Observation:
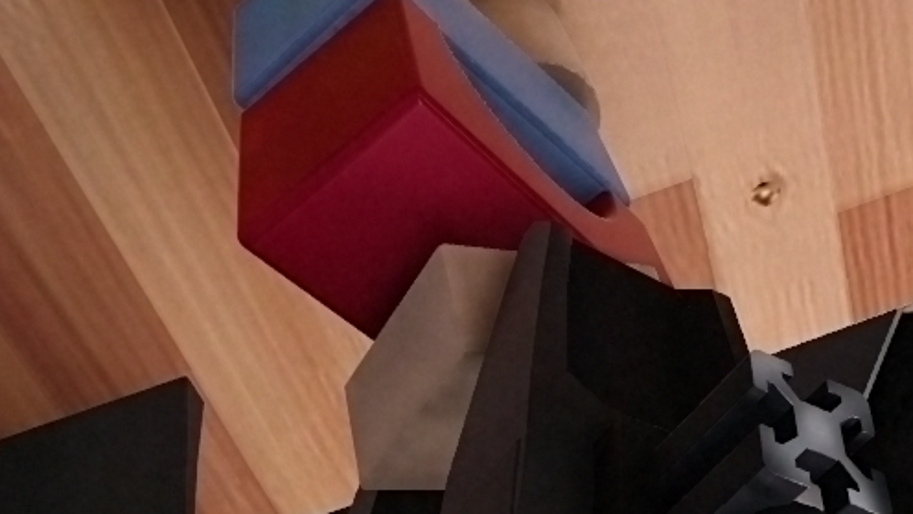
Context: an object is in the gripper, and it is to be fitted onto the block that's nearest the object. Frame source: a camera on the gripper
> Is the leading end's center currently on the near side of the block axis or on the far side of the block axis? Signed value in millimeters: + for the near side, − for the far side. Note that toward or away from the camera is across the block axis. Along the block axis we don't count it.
2
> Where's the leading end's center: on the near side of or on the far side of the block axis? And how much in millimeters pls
Near side, 2 mm
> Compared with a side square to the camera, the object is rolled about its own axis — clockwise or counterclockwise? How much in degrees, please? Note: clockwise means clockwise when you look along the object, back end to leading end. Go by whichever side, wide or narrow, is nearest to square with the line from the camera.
Clockwise, 35 degrees
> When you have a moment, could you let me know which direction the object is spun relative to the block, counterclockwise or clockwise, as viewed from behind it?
Counterclockwise
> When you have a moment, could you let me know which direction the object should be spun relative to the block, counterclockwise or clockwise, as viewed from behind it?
Clockwise
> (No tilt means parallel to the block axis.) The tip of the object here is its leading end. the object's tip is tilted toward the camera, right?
yes
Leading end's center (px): (498,325)
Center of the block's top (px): (490,302)
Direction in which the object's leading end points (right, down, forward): [-0.26, -0.70, 0.67]
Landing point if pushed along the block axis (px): (489,293)
